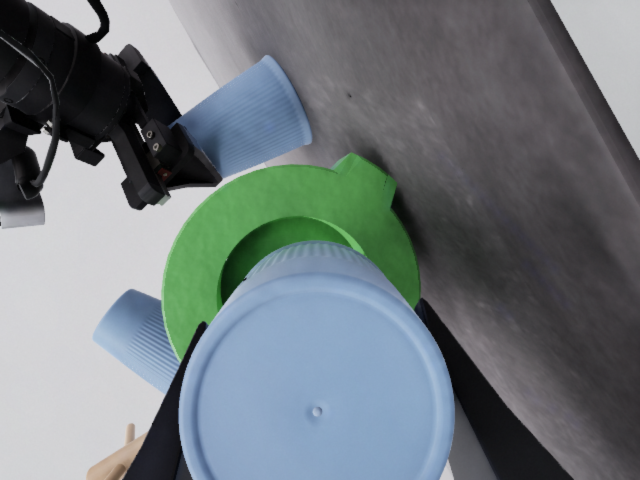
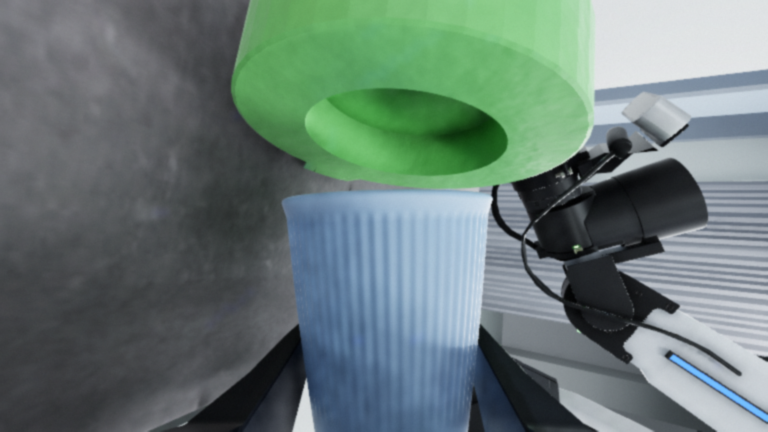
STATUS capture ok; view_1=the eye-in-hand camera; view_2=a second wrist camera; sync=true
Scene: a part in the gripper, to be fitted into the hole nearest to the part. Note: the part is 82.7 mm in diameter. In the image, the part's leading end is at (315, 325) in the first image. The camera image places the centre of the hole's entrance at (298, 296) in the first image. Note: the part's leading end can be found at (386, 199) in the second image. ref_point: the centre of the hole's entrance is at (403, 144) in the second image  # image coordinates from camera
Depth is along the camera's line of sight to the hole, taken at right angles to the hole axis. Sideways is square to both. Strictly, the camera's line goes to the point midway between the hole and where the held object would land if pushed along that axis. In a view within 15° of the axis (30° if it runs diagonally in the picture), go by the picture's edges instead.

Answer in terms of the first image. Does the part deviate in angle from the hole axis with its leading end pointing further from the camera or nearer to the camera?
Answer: further
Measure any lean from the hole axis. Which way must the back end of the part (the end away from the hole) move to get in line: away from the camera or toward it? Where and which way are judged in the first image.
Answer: Away from the camera
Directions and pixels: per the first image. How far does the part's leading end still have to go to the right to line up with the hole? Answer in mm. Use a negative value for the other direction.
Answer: -0.3
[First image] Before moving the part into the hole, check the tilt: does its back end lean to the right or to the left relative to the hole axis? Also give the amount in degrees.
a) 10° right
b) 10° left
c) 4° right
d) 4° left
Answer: d
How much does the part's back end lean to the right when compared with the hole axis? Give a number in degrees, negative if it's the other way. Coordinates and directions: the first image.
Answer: -4
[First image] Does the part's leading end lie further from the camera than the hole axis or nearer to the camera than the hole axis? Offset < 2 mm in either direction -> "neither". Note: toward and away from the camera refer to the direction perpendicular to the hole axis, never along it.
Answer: further
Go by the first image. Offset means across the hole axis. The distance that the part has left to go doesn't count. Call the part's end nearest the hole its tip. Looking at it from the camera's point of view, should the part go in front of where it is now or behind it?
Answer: front
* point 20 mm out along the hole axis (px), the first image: (303, 304)
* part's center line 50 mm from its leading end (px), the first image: (316, 349)
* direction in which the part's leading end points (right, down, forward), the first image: [-0.02, 0.07, 1.00]
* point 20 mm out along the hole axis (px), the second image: (398, 186)
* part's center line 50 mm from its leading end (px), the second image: (388, 322)
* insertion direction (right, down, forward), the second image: [0.13, -0.98, 0.17]
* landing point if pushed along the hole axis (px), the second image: (395, 135)
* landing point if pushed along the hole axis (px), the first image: (307, 310)
